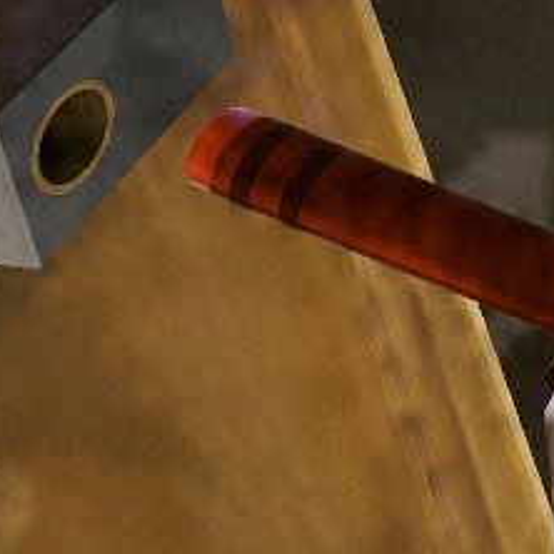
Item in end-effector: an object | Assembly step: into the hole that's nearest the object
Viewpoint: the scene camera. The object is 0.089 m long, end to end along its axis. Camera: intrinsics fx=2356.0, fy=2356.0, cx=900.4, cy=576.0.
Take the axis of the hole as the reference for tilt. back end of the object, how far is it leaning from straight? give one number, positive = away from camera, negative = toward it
+4°
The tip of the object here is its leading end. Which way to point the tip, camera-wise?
Away from the camera.
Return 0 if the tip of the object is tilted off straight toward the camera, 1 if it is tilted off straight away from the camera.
0
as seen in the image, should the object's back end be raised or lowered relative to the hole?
it should be raised.
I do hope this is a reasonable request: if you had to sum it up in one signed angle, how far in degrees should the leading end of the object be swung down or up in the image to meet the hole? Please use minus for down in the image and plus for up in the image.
-16°
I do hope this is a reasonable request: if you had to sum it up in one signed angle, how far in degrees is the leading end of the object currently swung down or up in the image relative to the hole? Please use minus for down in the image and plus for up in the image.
+16°
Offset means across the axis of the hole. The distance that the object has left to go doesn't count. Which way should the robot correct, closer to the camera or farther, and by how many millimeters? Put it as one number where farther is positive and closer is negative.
-5 mm
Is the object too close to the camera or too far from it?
Too far
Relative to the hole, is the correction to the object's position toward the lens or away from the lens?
Toward the lens
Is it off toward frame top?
Yes
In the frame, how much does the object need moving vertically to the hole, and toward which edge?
1 mm, toward the bottom edge
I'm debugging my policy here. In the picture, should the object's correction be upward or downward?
Downward
